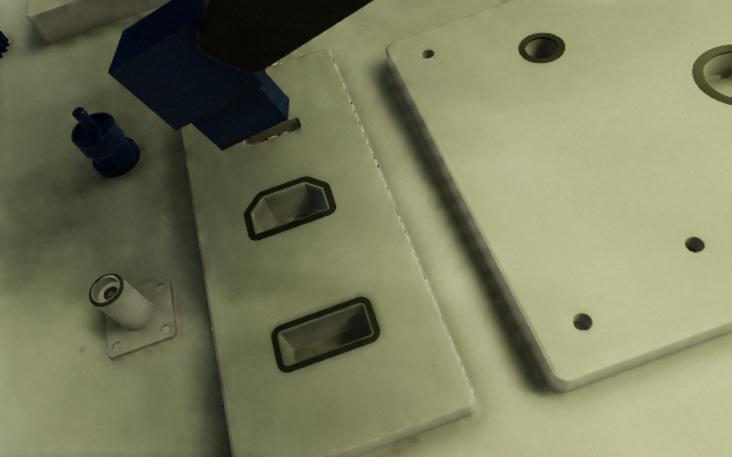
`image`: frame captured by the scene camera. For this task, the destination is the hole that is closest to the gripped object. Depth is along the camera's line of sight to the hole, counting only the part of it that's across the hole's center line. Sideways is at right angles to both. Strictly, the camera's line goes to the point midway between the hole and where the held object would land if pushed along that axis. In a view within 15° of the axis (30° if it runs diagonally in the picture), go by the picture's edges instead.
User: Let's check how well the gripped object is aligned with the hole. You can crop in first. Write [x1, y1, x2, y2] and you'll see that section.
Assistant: [140, 0, 490, 350]
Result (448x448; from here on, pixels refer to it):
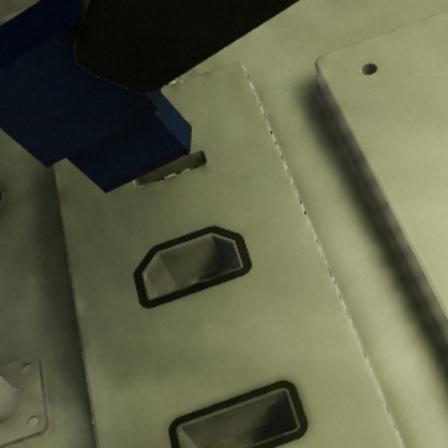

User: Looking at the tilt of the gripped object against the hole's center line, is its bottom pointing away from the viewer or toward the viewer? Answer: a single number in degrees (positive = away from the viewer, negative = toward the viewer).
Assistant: -10.5

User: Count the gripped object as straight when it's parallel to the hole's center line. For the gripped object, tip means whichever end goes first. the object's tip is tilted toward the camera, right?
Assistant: yes

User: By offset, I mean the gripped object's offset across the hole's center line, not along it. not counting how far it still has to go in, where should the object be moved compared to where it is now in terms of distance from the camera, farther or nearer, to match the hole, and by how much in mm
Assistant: farther, 3.5 mm

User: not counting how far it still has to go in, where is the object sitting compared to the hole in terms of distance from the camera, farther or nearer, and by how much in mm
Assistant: nearer, 3.5 mm

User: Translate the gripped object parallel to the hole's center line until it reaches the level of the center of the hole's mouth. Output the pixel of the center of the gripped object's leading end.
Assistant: (204, 271)

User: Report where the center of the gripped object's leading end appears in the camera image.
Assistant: (148, 156)

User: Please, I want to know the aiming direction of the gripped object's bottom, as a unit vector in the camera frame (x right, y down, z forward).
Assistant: [0.49, 0.50, 0.71]

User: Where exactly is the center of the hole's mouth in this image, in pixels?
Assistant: (189, 262)

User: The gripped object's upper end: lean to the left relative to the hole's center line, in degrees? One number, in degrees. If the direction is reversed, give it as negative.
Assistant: +16.7

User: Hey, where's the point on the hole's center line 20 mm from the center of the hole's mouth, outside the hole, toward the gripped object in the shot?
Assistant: (157, 198)

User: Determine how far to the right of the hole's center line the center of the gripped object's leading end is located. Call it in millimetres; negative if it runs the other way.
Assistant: +1.9

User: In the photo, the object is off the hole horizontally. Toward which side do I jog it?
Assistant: The left side

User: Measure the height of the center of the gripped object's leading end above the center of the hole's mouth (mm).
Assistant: 32.9
